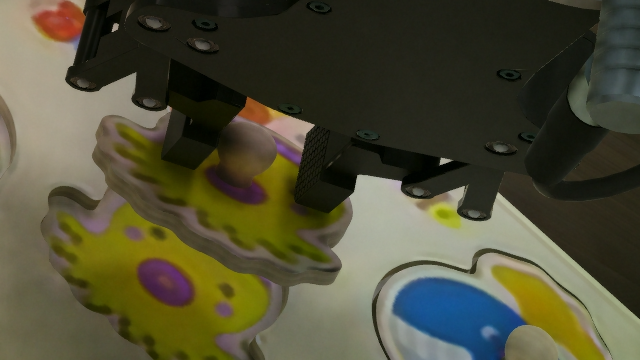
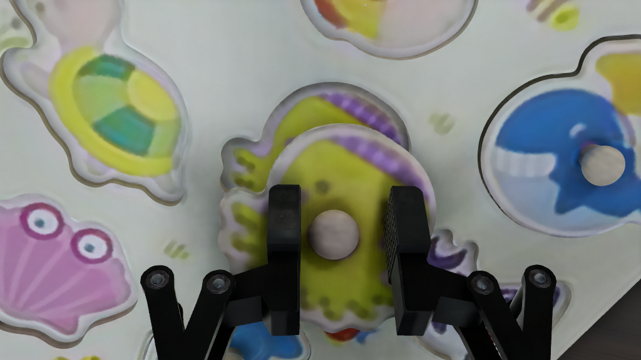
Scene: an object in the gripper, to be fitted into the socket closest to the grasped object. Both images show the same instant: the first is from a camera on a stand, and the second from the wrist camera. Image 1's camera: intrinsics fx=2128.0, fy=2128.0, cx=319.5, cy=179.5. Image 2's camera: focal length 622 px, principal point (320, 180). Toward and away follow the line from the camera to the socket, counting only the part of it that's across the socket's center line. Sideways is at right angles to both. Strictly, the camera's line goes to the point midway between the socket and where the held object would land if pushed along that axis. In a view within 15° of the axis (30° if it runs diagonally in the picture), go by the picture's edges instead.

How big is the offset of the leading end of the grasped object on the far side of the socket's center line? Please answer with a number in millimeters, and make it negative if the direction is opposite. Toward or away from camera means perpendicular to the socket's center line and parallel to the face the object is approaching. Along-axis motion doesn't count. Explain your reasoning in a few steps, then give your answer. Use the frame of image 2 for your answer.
Image 2: leading end at (329, 233), socket at (319, 177)
Image 1: leading end at (226, 196), socket at (171, 268)
Let g be the gap along the axis, d the offset away from image 2's camera, and s the offset to the right in image 2
s ≈ -0.8 mm
In image 2 it looks 15.6 mm out along the axis: 0.43 g + 0.9 d = 15.6
In image 1 it looks 19.0 mm out along the axis: 0.73 g - 0.57 d + 0.37 s = 19.0
Solving: g = 29.1 mm, d = 3.4 mm
Answer: +3.4
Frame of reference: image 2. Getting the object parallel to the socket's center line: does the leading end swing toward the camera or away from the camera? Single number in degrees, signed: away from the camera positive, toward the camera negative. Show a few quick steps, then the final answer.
If it were straight, the object would be seen about 31° from end-on
It's seen about 17° from end-on
Its rear end leans 31 - 17 = 14° toward the camera, so its leading end points away from the camera
Answer: -14
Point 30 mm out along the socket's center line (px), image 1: (229, 182)
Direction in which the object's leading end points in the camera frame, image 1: [-0.40, 0.79, 0.46]
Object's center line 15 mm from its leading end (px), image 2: (333, 250)
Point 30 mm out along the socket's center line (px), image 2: (330, 223)
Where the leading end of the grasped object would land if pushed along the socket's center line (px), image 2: (319, 187)
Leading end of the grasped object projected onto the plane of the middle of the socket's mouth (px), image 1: (170, 280)
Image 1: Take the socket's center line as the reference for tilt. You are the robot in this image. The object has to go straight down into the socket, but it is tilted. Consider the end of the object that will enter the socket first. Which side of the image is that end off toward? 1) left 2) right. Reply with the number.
2
